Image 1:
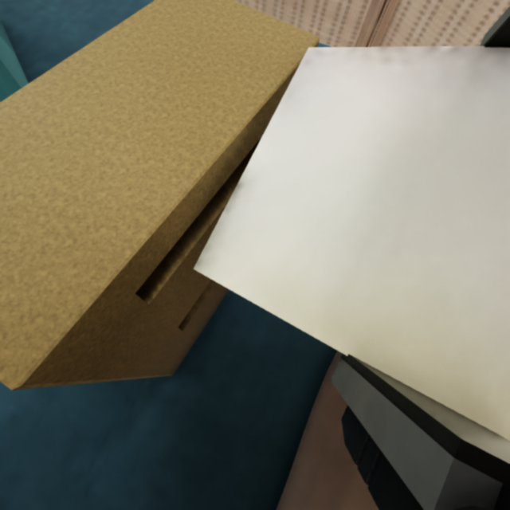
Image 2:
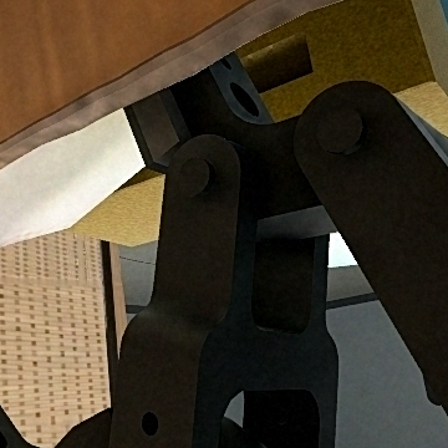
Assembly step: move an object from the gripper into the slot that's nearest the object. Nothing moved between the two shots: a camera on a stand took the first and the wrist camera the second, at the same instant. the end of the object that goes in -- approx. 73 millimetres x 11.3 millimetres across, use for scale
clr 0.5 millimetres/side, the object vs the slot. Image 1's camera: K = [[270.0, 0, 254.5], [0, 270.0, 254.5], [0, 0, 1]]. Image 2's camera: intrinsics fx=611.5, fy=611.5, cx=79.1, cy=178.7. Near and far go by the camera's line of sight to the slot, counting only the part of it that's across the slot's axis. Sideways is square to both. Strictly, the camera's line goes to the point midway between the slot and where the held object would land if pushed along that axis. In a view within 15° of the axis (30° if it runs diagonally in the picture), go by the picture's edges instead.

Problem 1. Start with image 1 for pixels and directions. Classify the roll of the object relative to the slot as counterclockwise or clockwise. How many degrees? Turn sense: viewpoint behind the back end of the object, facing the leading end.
counterclockwise, 18 degrees
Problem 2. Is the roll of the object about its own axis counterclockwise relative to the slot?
yes
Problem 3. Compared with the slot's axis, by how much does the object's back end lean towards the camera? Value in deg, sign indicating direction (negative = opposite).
+17
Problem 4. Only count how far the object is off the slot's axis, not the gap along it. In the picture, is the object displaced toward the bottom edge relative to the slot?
No
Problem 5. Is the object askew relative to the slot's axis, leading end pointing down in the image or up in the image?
down
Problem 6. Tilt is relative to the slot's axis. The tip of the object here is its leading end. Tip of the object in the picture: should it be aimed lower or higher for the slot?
higher
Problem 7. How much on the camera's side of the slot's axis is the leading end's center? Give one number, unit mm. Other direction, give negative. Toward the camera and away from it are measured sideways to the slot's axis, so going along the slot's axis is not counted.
+2.9
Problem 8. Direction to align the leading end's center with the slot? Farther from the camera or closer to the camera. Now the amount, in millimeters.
farther, 2.9 mm
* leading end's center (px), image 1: (260, 164)
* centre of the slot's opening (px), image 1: (218, 202)
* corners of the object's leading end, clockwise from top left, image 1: (308, 46), (314, 79), (213, 277), (192, 269)
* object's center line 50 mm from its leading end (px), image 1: (457, 213)
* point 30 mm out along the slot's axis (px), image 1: (301, 248)
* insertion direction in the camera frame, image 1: [-0.86, -0.49, 0.14]
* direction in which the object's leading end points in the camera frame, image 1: [-0.82, -0.36, 0.45]
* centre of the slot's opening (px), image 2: (183, 104)
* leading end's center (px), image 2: (139, 146)
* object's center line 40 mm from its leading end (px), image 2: (51, 154)
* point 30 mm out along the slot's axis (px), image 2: (118, 66)
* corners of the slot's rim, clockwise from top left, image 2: (86, 128), (304, 30), (313, 72), (89, 162)
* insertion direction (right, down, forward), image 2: [0.67, 0.22, 0.71]
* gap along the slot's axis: 7.3 mm
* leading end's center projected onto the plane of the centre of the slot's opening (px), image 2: (154, 152)
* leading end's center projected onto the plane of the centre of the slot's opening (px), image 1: (239, 153)
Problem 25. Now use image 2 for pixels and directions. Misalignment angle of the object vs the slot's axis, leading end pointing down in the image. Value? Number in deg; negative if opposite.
-13
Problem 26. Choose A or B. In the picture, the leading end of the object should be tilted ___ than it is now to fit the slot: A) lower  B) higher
A
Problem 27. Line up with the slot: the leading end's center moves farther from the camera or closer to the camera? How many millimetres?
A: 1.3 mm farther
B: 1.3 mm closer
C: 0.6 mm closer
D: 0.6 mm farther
B
